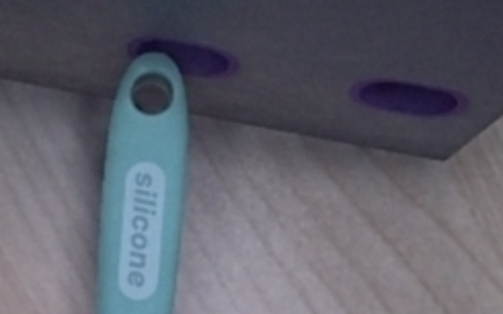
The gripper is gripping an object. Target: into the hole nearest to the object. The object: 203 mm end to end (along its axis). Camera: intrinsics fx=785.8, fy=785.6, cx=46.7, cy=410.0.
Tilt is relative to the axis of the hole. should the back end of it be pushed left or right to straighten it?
left
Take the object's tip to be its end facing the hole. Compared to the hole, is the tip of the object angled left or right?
Left.
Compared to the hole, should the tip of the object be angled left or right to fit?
Right.
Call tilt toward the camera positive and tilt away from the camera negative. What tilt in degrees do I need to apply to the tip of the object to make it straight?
-4.5°
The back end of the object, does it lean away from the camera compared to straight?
Yes
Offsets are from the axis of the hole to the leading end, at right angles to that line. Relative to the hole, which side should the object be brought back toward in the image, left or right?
Right
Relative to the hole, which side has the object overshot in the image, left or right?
Left
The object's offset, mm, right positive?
-5.1 mm
